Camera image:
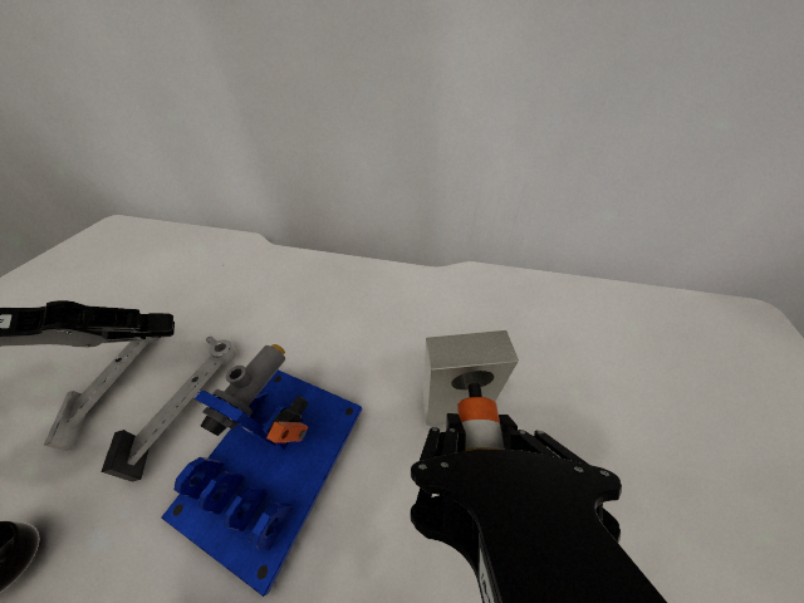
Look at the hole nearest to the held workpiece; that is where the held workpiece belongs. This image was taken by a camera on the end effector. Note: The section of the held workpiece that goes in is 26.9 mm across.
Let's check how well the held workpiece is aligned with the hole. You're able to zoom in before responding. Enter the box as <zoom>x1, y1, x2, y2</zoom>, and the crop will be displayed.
<zoom>400, 350, 530, 480</zoom>
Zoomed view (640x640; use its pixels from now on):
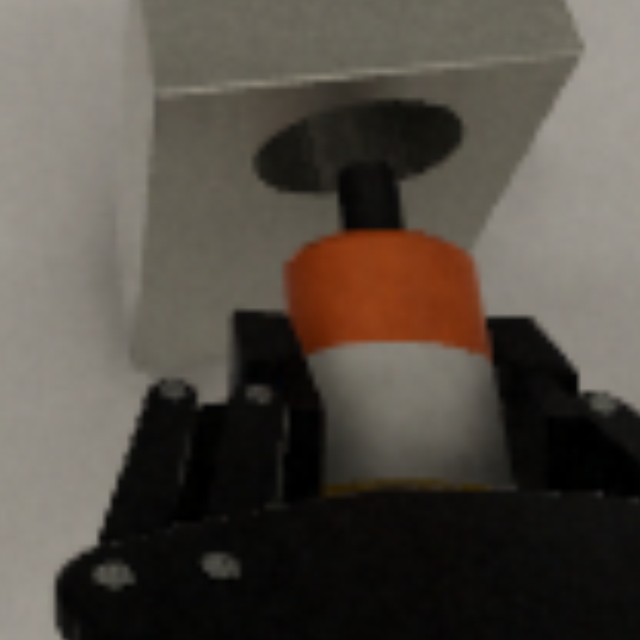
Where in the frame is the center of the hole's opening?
[358, 150]
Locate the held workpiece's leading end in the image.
[366, 172]
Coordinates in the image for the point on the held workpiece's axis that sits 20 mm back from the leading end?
[383, 310]
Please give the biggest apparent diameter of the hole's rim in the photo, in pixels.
214
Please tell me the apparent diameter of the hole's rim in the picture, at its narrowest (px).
87
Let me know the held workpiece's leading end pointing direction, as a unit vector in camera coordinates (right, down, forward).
[0.05, -0.77, 0.64]
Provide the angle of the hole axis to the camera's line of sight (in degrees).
67
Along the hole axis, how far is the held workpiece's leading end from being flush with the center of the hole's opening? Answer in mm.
5 mm
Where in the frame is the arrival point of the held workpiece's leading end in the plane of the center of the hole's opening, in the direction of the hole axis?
[358, 143]
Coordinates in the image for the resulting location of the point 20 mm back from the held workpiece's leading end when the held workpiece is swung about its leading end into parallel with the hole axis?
[402, 308]
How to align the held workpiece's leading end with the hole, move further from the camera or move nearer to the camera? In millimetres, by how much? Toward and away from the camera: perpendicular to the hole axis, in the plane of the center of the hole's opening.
Can't tell exactly from this view: somewhere between 1 mm further and 11 mm further. I'd look again from closer, or from another side.
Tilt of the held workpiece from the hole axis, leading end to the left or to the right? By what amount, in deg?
8° right
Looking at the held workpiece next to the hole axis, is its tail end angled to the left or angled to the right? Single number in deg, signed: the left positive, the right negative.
+8
